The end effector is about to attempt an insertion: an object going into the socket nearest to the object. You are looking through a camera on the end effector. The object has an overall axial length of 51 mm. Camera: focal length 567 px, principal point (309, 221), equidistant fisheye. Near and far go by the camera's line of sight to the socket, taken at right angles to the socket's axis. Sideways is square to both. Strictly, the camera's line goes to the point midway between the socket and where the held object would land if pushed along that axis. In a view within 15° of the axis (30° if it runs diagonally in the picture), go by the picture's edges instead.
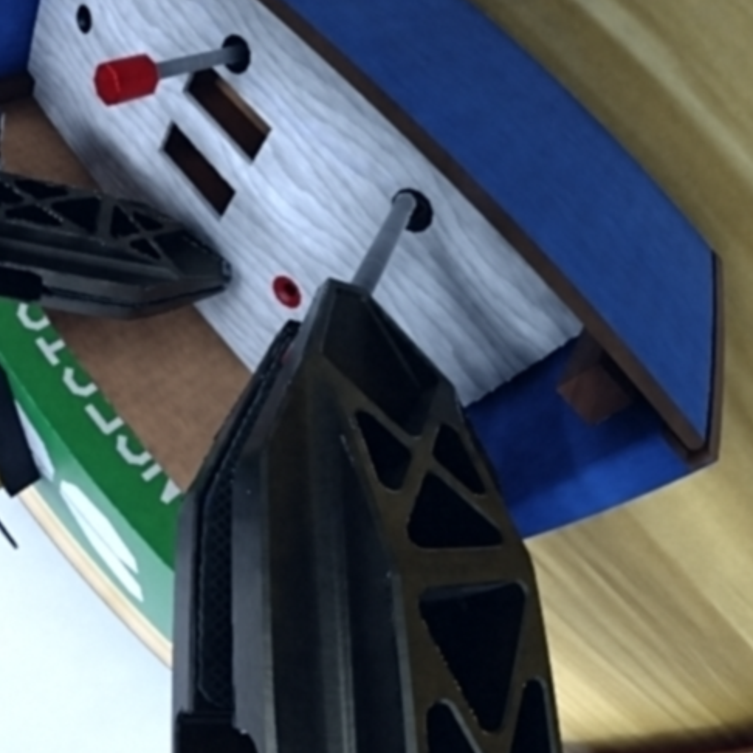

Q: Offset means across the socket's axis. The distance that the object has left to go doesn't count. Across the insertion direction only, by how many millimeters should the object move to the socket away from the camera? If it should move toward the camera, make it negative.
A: +5.9 mm

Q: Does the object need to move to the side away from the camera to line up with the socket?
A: Yes

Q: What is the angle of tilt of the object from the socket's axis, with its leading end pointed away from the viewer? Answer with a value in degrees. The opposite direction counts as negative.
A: 7

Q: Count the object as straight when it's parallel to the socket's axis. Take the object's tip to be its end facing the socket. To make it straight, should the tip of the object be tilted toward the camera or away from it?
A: The tip should be tilted 7° toward the camera.

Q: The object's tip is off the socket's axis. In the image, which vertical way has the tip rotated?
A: Up

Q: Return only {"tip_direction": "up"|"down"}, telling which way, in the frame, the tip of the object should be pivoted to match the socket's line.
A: {"tip_direction": "down"}

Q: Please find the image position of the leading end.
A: (408, 196)

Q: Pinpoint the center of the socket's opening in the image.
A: (411, 210)

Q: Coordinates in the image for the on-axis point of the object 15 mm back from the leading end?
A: (389, 234)

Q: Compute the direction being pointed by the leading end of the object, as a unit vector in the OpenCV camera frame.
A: [0.37, -0.49, 0.79]

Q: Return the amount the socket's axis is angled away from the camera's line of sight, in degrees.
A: 35

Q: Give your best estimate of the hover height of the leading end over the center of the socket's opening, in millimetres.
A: 6.5

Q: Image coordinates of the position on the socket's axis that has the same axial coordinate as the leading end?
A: (397, 221)

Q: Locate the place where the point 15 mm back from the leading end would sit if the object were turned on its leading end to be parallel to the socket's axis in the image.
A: (369, 223)

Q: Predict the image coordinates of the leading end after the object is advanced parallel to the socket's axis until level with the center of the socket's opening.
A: (422, 186)

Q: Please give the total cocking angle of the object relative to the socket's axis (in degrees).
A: 15
